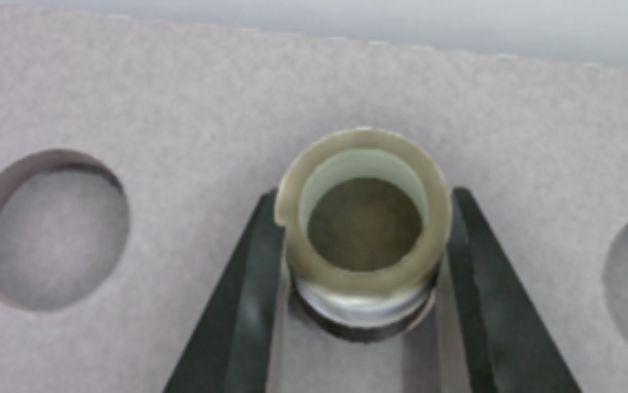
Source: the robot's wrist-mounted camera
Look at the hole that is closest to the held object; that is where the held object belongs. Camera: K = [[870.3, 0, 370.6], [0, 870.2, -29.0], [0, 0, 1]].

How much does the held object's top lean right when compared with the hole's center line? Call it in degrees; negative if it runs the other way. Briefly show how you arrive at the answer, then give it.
Bottom at (366, 251)
10 mm back along its center line: (363, 215)
If it were straight, that would be at (373, 238)
The difference has a component of 9.4 px left
At about 11.8 px/mm, that's 9.4 / 11.8 = 0.8 mm
Its top leans asin(0.8 / 10) = 5° that way, so its bottom points right
Final answer: -5
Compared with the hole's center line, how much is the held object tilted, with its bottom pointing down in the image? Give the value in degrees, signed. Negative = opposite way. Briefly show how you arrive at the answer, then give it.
Bottom at (366, 251)
10 mm back along its center line: (363, 215)
If it were straight, that would be at (373, 238)
The difference has a component of 23.9 px up in the image
At about 12.22 px/mm, that's 23.9 / 12.22 = 2.0 mm
Its top leans asin(2.0 / 10) = 12° that way, so its bottom points down in the image
Final answer: 12
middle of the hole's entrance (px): (366, 258)
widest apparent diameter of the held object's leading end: 153 px
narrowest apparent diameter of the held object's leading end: 150 px
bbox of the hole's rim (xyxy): [288, 179, 444, 343]
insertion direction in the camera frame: [-0.06, 0.40, 0.91]
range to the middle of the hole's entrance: 9.1 cm
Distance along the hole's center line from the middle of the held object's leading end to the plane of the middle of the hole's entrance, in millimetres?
Unclear when looking along the axis: roughly 0 to 8 mm. A side view would settle it.
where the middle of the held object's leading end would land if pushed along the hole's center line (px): (364, 255)
